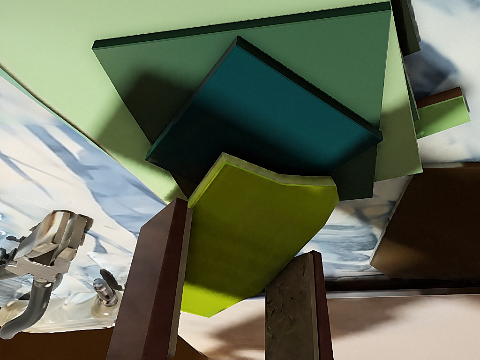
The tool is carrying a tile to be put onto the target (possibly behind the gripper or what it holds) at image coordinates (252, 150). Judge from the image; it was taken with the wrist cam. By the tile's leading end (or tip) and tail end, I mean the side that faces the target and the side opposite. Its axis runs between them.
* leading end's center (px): [233, 237]
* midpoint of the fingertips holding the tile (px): [234, 243]
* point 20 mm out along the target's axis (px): [248, 208]
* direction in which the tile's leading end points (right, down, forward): [-0.17, -0.60, 0.78]
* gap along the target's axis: 16.0 mm
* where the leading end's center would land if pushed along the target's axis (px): [236, 195]
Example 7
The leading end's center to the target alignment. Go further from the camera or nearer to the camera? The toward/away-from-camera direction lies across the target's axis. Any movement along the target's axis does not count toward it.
nearer
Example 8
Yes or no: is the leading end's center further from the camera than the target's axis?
yes
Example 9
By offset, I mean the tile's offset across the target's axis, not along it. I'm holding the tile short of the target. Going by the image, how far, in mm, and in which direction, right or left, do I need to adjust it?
3.9 mm, right
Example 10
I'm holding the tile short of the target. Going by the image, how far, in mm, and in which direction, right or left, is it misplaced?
3.9 mm, left
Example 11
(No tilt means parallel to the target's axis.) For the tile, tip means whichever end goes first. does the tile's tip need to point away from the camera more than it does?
no
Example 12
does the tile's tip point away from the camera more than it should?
yes
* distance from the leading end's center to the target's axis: 26.0 mm
